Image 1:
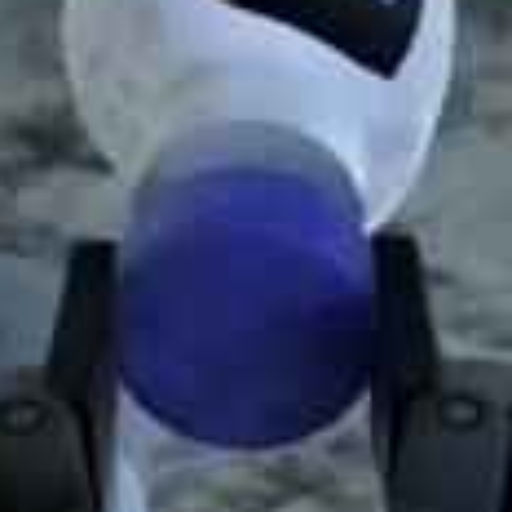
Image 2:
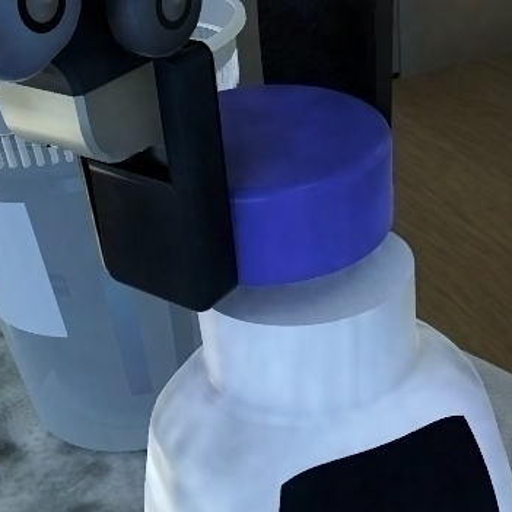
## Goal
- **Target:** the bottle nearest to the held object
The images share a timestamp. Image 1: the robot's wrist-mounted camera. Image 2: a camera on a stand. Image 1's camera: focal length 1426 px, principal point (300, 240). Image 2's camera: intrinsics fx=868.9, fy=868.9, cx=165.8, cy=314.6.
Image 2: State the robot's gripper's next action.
Tilt the held object's rear end 3° to the left and 4° further from the camera, pivoting on its leading end. Move the held object 5 mm to the right and 4 mm nearer to the camera. Then guide it straight on.
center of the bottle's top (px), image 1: (247, 222)
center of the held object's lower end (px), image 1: (247, 284)
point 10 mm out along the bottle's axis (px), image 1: (244, 263)
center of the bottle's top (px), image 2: (300, 264)
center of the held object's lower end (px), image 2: (265, 218)
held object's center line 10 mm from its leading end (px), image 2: (261, 162)
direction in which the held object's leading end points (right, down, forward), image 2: [0.12, 0.80, 0.59]
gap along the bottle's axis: 7 mm
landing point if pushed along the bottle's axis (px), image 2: (269, 256)
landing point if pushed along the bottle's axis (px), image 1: (248, 255)
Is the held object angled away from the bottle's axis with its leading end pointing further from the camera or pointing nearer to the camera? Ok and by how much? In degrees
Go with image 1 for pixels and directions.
5° further
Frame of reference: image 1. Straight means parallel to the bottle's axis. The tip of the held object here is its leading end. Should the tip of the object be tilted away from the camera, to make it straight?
No
